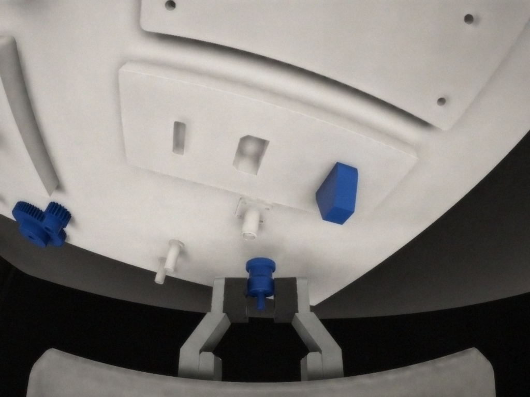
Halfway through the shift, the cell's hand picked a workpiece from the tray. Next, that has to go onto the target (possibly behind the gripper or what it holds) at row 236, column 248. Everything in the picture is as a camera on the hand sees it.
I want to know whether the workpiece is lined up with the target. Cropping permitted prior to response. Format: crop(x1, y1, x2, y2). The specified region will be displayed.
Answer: crop(190, 190, 330, 330)
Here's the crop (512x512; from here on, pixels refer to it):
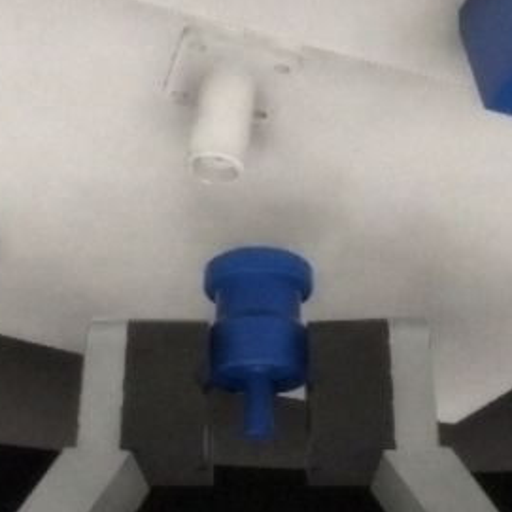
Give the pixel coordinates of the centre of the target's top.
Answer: (214, 170)
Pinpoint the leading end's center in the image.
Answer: (258, 269)
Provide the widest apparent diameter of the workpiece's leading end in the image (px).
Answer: 109 px
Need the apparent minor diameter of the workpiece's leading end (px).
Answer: 45 px
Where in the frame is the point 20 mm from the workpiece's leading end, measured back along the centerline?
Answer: (258, 416)
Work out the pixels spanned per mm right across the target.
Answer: 7.3
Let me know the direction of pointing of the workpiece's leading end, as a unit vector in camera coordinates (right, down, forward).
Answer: [0.00, -0.78, 0.62]
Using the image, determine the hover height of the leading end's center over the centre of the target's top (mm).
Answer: 14.1 mm
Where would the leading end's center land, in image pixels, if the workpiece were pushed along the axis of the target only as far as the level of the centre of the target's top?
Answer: (270, 176)
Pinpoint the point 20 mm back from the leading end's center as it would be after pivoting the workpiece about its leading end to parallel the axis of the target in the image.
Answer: (239, 415)
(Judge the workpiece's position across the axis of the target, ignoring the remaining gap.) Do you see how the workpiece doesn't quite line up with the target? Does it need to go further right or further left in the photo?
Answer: It needs to go further left.
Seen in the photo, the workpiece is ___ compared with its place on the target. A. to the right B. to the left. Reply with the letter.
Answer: A
